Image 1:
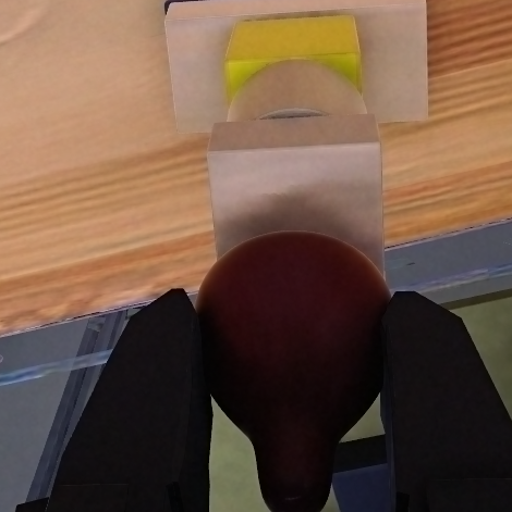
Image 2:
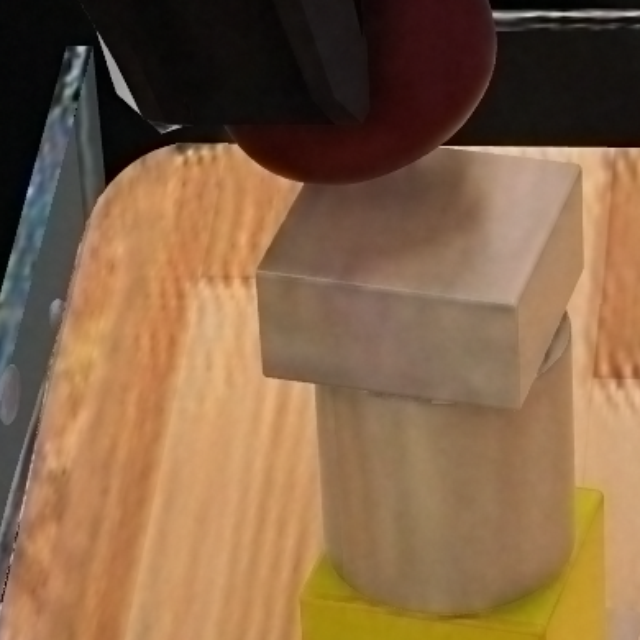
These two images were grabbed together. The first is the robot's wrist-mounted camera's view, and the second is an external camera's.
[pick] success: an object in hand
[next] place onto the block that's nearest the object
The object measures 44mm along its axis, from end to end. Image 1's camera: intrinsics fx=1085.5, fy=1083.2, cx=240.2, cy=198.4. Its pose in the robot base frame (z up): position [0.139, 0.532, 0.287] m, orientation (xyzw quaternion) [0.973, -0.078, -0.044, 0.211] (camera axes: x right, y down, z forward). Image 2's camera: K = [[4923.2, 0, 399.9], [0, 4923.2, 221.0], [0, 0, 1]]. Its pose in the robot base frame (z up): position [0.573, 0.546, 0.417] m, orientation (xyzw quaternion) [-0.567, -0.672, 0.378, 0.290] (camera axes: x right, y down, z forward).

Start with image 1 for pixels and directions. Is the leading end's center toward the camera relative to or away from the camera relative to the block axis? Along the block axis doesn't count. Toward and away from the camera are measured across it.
away
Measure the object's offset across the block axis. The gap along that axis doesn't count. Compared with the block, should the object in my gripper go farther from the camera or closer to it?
It should go closer to the camera.
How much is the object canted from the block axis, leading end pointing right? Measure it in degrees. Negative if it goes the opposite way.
-1
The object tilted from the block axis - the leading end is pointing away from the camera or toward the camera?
toward
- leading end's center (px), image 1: (293, 271)
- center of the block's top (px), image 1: (298, 227)
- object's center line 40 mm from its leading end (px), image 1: (295, 493)
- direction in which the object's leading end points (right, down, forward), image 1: [0.03, -0.74, 0.67]
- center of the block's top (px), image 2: (420, 214)
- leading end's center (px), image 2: (391, 133)
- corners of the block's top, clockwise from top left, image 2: (330, 129), (585, 160), (517, 304), (251, 270)
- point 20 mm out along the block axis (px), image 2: (414, 60)
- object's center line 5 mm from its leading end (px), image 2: (372, 95)
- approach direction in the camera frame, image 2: [0.04, 0.84, 0.55]
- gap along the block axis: 9.6 mm
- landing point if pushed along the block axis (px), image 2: (394, 206)
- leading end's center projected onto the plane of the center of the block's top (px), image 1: (293, 244)
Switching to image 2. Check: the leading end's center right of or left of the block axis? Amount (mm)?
left, 2.9 mm
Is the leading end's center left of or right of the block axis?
left
